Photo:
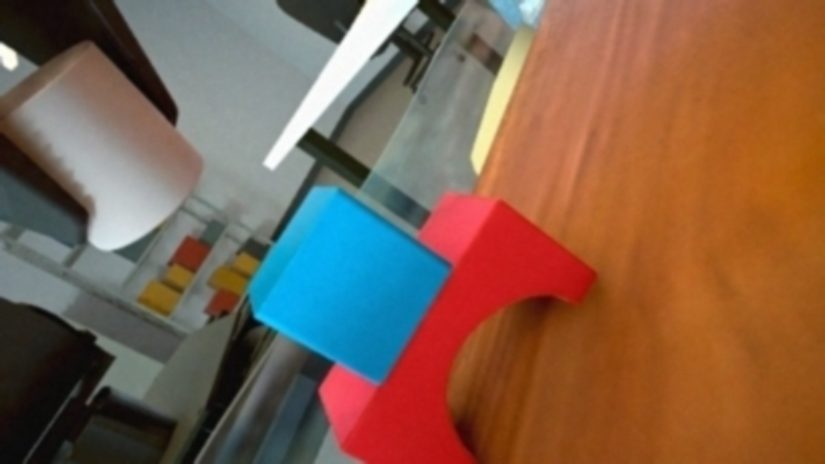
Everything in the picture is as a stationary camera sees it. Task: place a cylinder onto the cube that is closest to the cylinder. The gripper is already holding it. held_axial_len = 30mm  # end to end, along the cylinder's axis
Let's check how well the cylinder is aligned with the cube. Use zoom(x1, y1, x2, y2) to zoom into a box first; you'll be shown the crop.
zoom(0, 14, 450, 464)
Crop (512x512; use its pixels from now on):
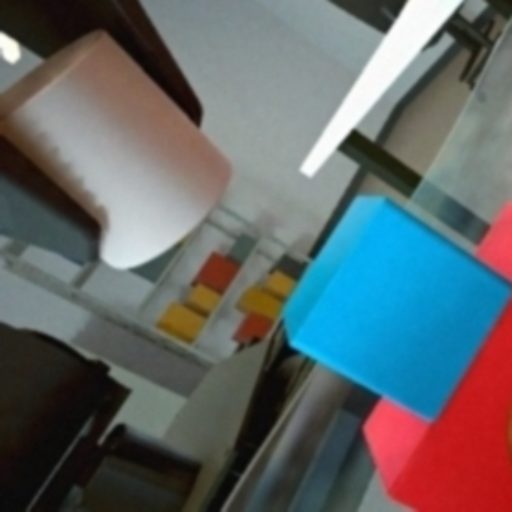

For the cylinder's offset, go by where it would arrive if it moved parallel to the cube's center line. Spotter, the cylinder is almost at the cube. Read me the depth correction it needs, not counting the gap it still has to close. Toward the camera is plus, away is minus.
+14.7 mm

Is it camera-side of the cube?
No.

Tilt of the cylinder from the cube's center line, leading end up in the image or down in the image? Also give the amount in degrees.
12° down

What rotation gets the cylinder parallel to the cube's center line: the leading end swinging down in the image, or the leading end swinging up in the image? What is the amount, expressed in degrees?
12° up

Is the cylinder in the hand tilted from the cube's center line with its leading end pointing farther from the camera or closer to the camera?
Farther

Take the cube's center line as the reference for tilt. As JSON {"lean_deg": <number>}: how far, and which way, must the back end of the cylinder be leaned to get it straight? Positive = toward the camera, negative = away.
{"lean_deg": -24}

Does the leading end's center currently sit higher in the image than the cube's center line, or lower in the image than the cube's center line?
Lower

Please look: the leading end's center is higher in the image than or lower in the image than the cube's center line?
Lower
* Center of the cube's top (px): (327, 260)
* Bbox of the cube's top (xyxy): [280, 194, 387, 347]
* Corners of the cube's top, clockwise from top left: (357, 194), (387, 195), (288, 347), (280, 311)
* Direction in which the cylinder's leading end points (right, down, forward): [0.45, 0.64, 0.63]
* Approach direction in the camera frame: [0.78, 0.53, 0.33]
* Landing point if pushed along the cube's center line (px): (298, 284)
